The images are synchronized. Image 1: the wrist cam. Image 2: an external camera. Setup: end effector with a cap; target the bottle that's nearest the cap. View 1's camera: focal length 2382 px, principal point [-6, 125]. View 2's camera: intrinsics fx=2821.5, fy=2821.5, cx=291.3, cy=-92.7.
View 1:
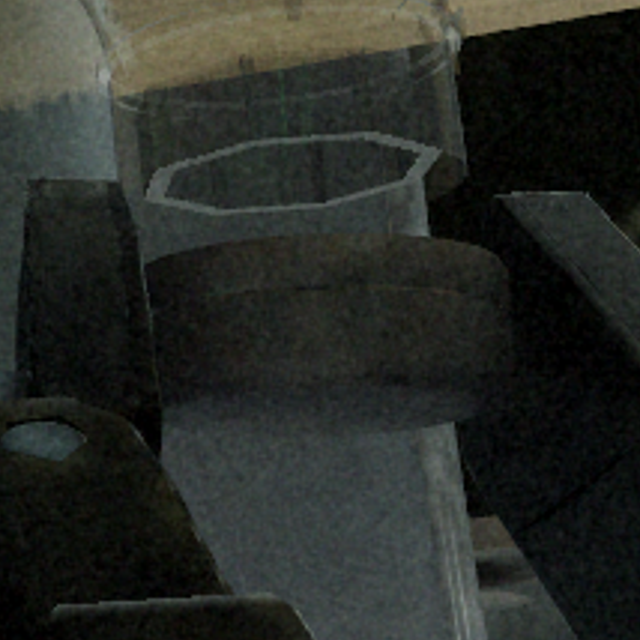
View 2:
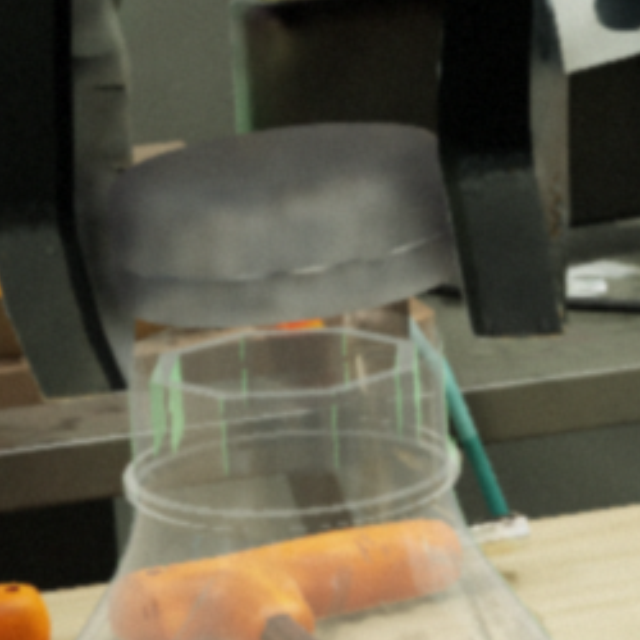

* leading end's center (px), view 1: [313, 275]
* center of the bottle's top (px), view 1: [290, 176]
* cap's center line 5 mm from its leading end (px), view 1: [317, 346]
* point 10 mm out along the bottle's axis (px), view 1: [307, 316]
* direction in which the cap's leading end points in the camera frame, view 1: [-0.02, -0.96, 0.27]
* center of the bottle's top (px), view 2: [284, 361]
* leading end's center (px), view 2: [293, 280]
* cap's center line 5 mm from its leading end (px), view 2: [284, 215]
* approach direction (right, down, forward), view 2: [0.06, 0.99, 0.09]
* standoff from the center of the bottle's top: 6.7 mm
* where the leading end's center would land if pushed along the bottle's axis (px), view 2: [298, 367]
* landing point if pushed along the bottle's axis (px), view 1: [302, 183]

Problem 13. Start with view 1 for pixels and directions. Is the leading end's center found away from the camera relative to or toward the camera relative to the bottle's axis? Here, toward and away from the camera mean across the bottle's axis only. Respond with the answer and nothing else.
away

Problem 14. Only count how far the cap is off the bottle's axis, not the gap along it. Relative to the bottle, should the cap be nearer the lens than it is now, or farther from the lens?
Nearer

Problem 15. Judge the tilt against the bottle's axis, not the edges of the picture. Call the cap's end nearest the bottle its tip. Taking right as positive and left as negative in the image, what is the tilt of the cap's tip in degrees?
4°
